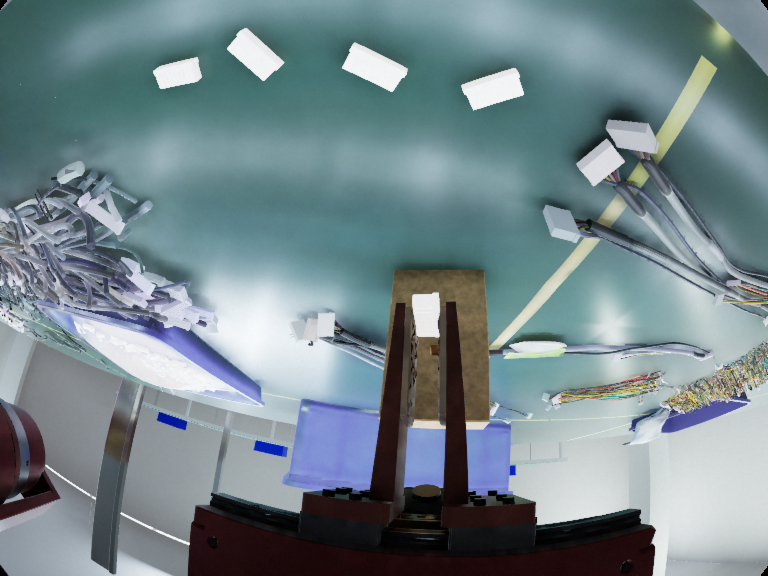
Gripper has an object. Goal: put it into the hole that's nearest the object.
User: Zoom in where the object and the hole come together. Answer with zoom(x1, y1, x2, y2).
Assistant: zoom(390, 280, 520, 410)
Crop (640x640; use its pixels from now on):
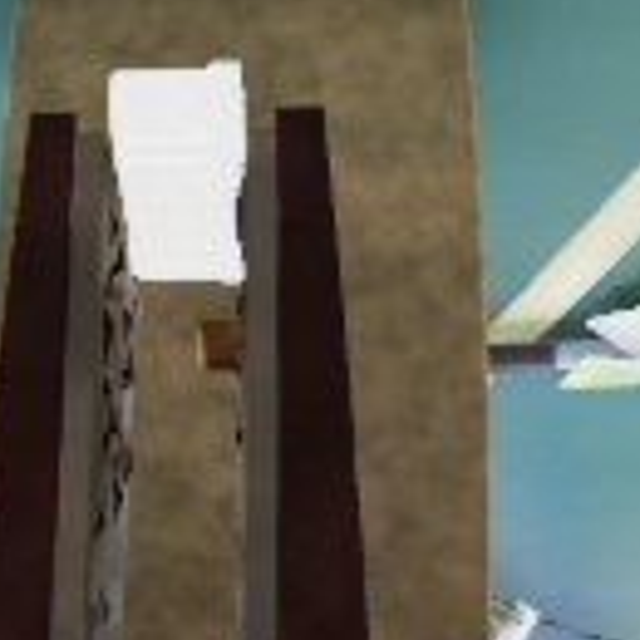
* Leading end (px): [190, 260]
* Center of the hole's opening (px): [247, 345]
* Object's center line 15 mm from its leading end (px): [179, 138]
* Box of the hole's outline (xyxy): [197, 319, 296, 371]
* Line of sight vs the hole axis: 21 degrees
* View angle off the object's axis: 37 degrees
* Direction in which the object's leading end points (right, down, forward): [0.16, 0.70, 0.70]
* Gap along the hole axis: 40.7 mm
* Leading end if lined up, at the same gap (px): [241, 167]
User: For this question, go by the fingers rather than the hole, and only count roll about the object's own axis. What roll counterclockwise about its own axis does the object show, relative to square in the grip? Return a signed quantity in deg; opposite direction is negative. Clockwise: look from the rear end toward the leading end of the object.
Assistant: 1
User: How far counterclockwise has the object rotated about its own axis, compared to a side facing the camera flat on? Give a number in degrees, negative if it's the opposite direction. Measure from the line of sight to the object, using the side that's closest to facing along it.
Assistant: -4
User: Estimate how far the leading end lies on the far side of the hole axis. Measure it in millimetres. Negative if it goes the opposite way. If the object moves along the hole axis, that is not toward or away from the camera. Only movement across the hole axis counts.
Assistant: -8.1
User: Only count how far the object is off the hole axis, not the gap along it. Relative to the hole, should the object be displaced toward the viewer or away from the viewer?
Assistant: Away from the viewer
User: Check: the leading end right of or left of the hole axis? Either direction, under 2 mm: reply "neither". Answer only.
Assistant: Left
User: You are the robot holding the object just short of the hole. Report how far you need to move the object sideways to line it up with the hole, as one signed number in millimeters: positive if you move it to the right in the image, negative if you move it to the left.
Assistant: +4.7 mm
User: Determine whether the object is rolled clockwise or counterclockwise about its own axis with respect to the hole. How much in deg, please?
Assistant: 2 degrees counterclockwise
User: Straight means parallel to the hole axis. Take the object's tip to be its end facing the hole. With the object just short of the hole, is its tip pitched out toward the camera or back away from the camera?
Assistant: Out toward the camera
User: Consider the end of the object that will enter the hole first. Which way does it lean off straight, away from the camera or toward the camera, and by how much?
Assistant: Toward the camera, 12°
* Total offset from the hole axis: 9.4 mm
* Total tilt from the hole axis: 12 degrees
